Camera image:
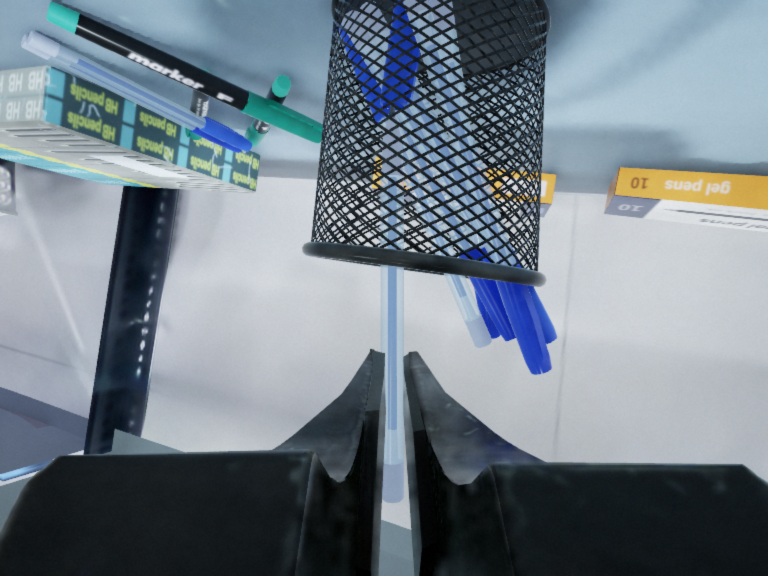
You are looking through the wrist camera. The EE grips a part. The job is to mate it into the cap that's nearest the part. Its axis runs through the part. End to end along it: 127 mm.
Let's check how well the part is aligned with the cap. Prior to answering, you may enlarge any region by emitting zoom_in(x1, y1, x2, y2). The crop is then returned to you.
zoom_in(350, 50, 450, 150)
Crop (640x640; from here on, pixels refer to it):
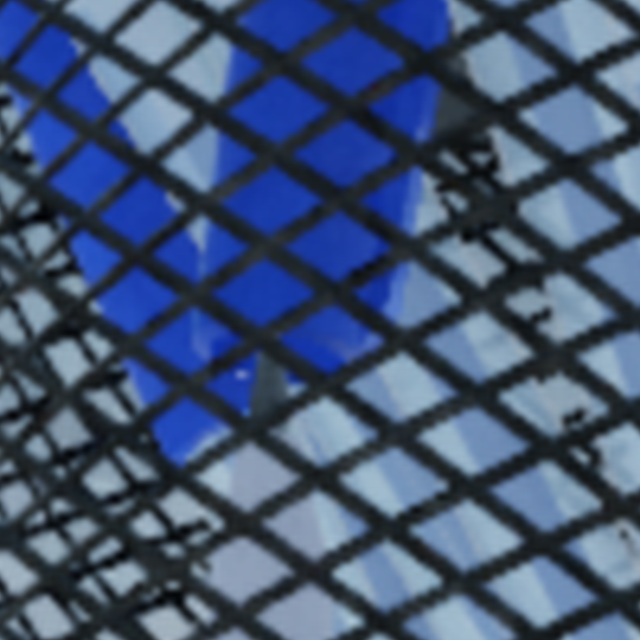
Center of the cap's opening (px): (278, 357)
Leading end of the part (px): (270, 325)
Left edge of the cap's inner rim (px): (207, 347)
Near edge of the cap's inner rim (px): (282, 332)
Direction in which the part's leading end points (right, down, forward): [0.00, -1.00, 0.02]
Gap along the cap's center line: 1.7 mm
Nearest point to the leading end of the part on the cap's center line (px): (274, 390)
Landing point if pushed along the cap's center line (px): (274, 291)

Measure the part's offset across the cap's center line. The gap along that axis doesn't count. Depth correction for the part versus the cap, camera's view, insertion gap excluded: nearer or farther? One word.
farther
